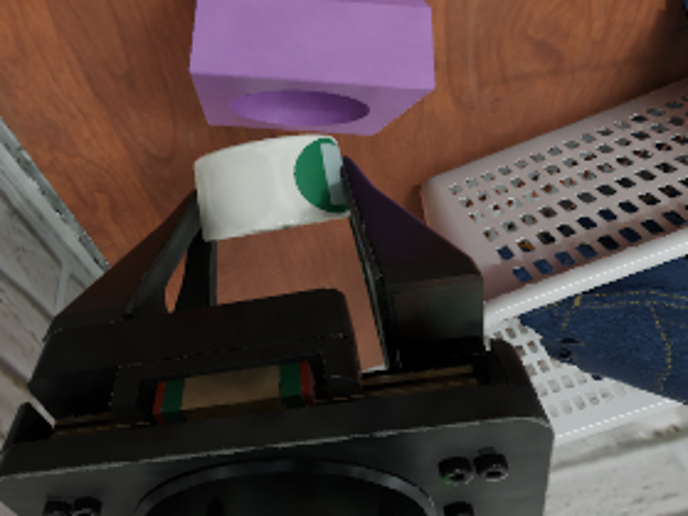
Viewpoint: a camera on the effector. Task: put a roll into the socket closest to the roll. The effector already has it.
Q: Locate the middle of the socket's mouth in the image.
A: (299, 110)
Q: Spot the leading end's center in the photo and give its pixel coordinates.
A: (265, 151)
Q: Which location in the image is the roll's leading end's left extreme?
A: (194, 163)
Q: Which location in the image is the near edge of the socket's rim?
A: (302, 90)
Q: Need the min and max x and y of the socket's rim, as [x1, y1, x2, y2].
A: [230, 90, 370, 125]
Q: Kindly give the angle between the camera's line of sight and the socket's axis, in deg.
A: 75.4°
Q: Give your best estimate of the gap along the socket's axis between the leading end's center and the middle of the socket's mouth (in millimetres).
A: 18.5 mm
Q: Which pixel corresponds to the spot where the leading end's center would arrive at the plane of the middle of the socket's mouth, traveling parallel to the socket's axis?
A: (267, 103)
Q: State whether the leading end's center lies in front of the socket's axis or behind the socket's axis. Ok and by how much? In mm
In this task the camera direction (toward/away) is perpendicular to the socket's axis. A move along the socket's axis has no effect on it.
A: Can't tell exactly from this view: probably between 19.0 mm in front and 2.0 mm in front. I'd look again from closer, or from another side.
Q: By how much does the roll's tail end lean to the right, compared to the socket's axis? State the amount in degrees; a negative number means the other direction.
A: 13.0
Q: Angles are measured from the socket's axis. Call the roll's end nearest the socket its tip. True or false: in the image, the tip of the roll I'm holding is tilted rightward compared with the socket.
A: False
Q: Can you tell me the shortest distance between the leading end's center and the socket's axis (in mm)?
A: 14.3 mm
